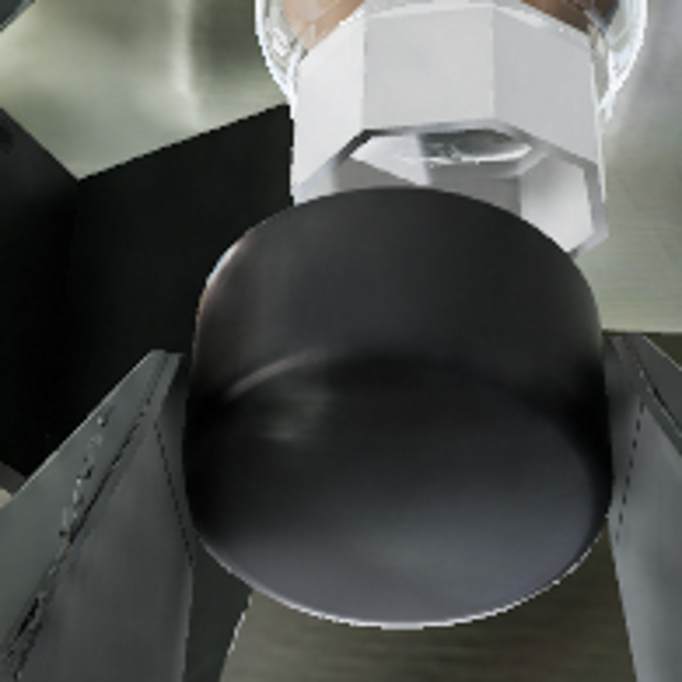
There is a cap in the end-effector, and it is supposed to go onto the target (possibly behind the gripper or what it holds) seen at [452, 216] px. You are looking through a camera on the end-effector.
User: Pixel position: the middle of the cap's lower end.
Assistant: (398, 335)

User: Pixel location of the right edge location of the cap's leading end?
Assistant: (600, 337)

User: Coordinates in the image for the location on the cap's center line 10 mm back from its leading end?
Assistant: (396, 418)

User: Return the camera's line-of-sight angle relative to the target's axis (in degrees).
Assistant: 56

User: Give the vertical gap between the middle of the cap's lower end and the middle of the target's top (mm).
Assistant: 13.4

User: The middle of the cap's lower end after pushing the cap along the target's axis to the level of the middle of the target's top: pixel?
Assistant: (399, 213)

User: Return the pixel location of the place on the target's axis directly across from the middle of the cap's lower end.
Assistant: (453, 338)

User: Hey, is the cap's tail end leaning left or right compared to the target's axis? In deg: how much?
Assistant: 0 degrees

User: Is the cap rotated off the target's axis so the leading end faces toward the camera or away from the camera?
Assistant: Away

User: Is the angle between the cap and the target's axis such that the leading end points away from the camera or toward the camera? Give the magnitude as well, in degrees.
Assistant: 14 degrees away
